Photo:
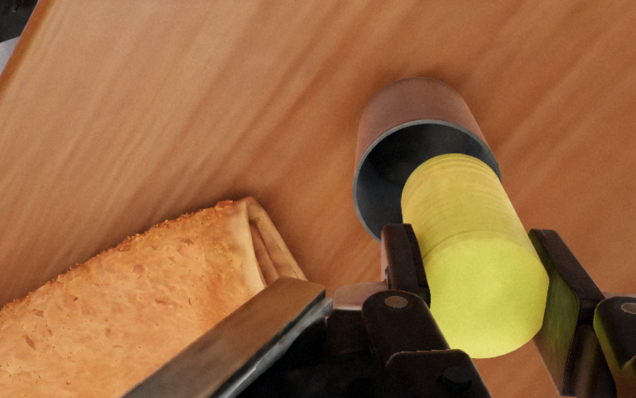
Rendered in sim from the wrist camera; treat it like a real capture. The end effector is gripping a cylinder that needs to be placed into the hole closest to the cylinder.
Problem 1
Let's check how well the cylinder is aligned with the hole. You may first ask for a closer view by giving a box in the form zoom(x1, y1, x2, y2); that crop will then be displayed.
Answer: zoom(310, 78, 630, 398)
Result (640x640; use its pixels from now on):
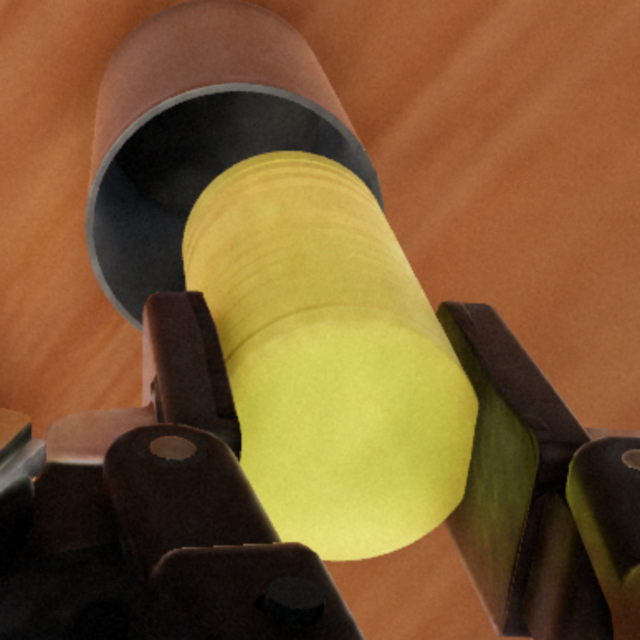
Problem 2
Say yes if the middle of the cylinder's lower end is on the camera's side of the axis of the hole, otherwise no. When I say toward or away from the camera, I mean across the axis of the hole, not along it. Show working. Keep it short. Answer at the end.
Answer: Leading end at (283, 246), hole at (233, 227)
Gap along the axis ≈ 1.6 mm
Pushed straight in, it lands at (282, 242)
Its miss has a component of 25.5 px away from the camera
Scale that way ≈ 6.29 px/mm
Offset = 25.5 / 6.29 = 4.1 mm
Answer: No
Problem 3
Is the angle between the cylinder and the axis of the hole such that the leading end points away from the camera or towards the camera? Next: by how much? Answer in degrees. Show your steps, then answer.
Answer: If it were straight, the cylinder would be seen about 23° from end-on
It's seen about 22° from end-on
Its rear end leans 23 - 22 = 1° towards the camera, so its leading end points away from the camera
Answer: Away, 1°
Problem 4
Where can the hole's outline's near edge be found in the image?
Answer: (201, 94)
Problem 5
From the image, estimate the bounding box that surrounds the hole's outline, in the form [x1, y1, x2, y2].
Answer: [93, 92, 375, 353]
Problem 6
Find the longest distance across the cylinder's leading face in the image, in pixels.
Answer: 205 px
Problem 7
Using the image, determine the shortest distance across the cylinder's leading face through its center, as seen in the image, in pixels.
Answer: 186 px
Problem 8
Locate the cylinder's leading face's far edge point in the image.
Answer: (303, 335)
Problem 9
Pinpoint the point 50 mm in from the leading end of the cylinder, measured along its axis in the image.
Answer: (331, 404)
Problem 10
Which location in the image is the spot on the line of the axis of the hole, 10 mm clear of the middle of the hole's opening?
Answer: (238, 252)
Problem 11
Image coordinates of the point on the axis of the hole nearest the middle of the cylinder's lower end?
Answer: (234, 231)
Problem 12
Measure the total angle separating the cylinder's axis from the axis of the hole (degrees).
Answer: 1°
